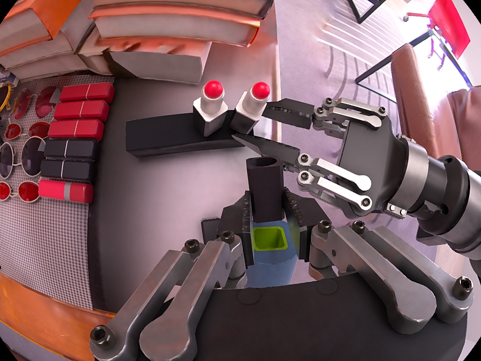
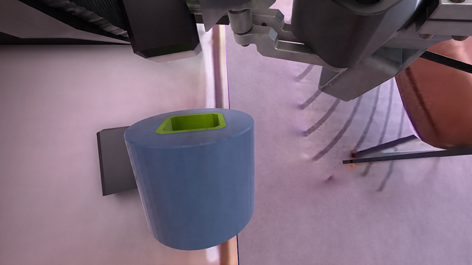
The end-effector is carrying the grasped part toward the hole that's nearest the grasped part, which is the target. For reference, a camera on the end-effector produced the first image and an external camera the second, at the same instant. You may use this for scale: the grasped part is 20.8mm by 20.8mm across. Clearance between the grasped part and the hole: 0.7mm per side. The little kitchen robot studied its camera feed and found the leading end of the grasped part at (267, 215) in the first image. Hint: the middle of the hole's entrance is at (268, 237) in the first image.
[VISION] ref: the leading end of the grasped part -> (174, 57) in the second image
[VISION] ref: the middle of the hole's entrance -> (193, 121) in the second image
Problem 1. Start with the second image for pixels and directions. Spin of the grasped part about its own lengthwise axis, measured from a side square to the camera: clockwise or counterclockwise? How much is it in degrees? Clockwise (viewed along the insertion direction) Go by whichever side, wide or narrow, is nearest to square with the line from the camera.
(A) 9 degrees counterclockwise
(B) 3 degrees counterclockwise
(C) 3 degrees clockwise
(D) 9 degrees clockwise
D
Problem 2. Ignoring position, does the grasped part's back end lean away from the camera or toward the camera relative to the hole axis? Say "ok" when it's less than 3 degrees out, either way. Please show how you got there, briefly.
If it were straight, the grasped part would be seen about 93° from end-on
It's seen about 98° from end-on
Its back end leans 98 - 93 = 5° away from the camera, so its leading end points toward the camera
Answer: Away
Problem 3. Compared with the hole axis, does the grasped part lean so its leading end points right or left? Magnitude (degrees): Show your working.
Leading end at (174, 57)
10 mm back along its center line: (166, 26)
If it were straight, that would be at (169, 25)
The difference has a component of 3.6 px left
At about 3.05 px/mm, that's 3.6 / 3.05 = 1.2 mm
Its back end leans asin(1.2 / 10) = 7° that way, so its leading end points right
Answer: Right, 7 degrees
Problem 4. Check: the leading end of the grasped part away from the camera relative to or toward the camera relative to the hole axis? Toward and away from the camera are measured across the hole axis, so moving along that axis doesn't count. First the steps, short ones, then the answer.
The second image: leading end at (174, 57), hole at (193, 121)
The first image: leading end at (267, 215), hole at (268, 237)
Let g be the gap along the axis, d the offset away from the second image's camera, and s the offset to the right in the second image
s ≈ -4.0 mm
In the second image it looks 23.9 mm out along the axis: 0.96 g + 0.27 d + 0.01 s = 23.9
In the first image it looks 15.4 mm out along the axis: 0.72 g + 0.65 d + 0.22 s = 15.4
Solving: g = 26.0 mm, d = -3.7 mm
Answer: Toward
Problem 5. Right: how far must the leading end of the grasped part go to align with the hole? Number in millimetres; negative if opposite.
+4.0
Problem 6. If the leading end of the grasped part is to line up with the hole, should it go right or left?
Right
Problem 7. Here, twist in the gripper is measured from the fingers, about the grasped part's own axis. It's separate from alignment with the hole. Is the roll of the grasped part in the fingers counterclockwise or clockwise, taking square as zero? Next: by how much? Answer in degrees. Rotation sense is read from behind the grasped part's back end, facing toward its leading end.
Counterclockwise, 1 degree
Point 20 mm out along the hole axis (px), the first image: (271, 218)
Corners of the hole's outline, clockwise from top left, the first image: (253, 229), (280, 228), (285, 247), (255, 248)
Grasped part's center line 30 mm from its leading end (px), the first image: (264, 175)
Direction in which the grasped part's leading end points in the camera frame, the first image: [0.13, 0.91, 0.39]
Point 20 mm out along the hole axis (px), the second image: (187, 73)
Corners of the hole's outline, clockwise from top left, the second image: (171, 116), (217, 113), (220, 126), (160, 132)
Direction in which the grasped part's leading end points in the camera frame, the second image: [0.18, 0.94, 0.29]
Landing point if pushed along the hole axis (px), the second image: (183, 124)
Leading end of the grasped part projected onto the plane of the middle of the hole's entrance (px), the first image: (265, 241)
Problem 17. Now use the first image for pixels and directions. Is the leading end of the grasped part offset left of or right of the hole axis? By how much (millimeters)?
Left, 2.6 mm
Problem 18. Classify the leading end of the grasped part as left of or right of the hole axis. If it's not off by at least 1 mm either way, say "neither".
Left
